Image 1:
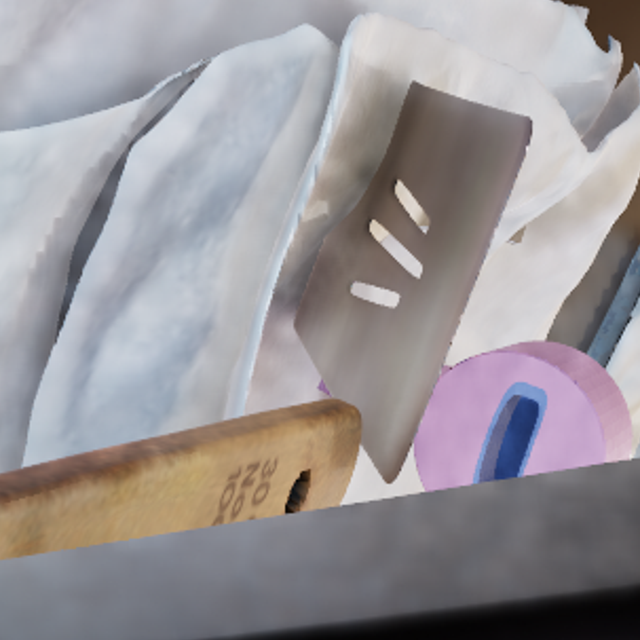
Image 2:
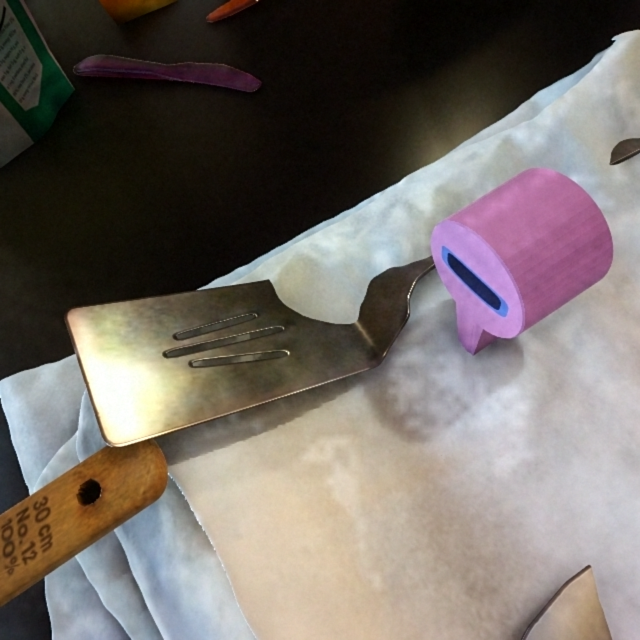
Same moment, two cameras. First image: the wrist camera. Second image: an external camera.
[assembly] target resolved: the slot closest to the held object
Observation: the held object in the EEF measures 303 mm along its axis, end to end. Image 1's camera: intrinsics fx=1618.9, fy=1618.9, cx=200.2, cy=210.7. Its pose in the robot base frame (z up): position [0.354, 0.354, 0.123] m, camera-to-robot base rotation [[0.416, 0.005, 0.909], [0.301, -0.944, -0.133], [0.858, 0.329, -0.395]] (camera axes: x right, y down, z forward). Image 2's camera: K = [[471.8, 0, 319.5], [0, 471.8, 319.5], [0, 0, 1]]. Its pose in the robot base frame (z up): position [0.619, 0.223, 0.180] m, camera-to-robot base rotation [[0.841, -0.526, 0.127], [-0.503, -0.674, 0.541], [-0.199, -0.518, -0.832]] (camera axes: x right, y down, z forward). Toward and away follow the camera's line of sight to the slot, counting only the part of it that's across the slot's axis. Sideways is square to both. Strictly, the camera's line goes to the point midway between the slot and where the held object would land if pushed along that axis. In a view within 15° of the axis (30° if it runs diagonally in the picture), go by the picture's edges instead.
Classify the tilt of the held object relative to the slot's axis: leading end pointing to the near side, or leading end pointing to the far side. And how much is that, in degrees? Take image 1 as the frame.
near side, 1.3°

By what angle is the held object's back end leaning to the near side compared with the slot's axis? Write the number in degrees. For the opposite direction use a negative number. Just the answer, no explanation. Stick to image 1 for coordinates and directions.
-1.3
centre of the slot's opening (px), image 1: [506, 448]
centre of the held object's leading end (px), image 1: [332, 467]
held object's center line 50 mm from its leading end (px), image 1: [175, 521]
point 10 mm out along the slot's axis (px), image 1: [494, 455]
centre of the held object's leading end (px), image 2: [159, 454]
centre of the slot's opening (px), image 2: [472, 281]
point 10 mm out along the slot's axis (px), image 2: [445, 299]
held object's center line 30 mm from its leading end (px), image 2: [65, 516]
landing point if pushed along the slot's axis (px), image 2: [450, 269]
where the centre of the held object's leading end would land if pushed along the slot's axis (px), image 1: [504, 397]

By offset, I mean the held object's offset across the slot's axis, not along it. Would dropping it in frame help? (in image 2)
Yes

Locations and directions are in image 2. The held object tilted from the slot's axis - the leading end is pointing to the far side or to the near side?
near side

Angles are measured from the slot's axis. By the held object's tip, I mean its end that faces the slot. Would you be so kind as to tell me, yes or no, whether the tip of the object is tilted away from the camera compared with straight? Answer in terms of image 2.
No
